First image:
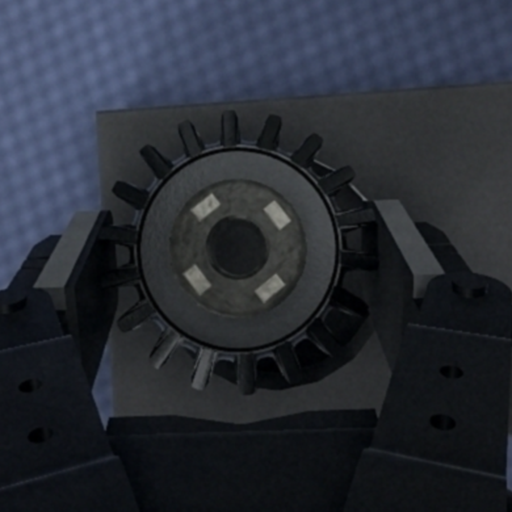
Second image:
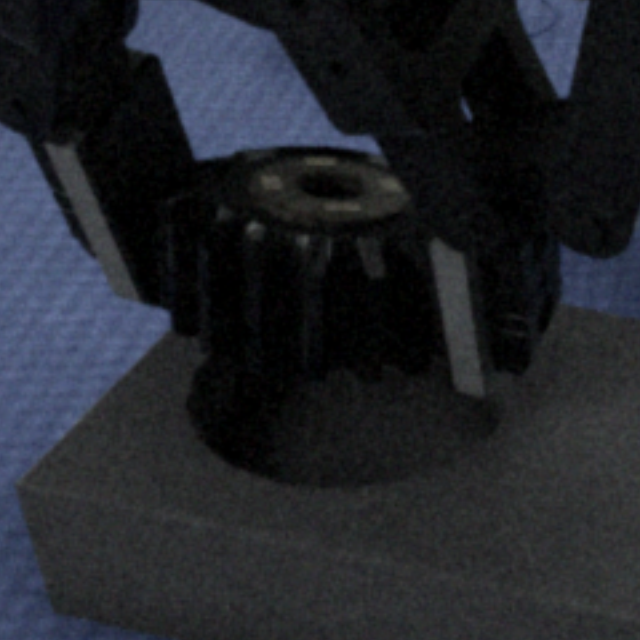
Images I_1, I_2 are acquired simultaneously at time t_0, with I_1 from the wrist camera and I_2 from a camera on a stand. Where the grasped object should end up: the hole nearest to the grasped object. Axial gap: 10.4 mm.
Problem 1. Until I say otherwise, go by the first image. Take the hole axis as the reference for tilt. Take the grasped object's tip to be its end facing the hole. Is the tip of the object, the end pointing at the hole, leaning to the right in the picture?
No
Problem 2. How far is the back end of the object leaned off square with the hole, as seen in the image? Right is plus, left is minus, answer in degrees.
3°
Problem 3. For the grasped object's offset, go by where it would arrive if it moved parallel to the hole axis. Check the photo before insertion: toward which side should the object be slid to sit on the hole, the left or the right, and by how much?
The right, 6 mm
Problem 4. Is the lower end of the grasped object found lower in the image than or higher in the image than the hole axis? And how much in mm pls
Higher, 5 mm
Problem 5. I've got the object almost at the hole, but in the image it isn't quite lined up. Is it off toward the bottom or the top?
top
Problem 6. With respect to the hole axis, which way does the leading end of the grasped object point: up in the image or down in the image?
Down
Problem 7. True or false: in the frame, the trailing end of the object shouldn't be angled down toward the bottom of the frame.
False
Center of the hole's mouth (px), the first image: [269, 269]
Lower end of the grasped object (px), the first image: [238, 250]
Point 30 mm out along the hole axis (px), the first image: [266, 293]
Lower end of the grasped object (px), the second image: [328, 312]
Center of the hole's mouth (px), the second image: [352, 388]
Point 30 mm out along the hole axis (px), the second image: [335, 231]
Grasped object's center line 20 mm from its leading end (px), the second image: [331, 200]
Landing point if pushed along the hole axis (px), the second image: [334, 363]
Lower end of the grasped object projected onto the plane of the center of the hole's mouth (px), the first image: [241, 245]
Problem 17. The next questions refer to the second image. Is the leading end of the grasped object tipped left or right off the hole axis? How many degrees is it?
Left, 7°
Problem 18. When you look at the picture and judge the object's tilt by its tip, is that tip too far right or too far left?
The tip is too far left.
